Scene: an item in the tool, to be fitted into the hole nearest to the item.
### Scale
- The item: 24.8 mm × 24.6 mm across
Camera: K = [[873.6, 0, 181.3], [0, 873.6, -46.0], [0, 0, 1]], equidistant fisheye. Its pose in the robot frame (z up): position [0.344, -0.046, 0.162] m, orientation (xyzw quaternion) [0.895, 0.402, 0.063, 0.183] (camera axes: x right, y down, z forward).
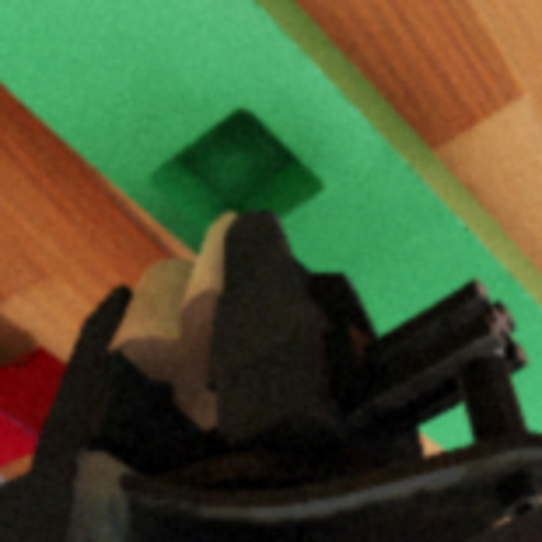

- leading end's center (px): [227, 285]
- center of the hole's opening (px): [235, 182]
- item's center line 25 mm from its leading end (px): [204, 367]
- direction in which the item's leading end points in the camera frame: [0.19, -0.21, 0.96]
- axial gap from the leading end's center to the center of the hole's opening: 17.4 mm
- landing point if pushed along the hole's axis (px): [226, 227]
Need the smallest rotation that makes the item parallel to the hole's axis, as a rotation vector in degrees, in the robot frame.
[-1, 13, 0]
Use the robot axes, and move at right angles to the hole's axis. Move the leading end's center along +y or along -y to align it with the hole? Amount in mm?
+y, 8.9 mm
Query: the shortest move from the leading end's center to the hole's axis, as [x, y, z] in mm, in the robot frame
[-7.6, 8.9, 0.0]
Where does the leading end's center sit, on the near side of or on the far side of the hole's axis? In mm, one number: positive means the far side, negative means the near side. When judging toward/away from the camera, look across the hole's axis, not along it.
+11.5
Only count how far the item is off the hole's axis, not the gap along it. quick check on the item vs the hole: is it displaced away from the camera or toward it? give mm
away from the camera, 11.5 mm
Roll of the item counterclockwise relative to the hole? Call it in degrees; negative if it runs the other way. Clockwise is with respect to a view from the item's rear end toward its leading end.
+2
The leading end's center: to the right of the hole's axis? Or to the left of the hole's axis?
left
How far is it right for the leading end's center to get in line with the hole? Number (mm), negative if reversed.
+2.0
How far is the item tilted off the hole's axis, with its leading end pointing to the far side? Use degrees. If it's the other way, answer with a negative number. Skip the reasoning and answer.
+10
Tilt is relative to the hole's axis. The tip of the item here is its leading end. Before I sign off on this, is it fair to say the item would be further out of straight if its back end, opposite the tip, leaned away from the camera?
No
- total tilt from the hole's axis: 13°
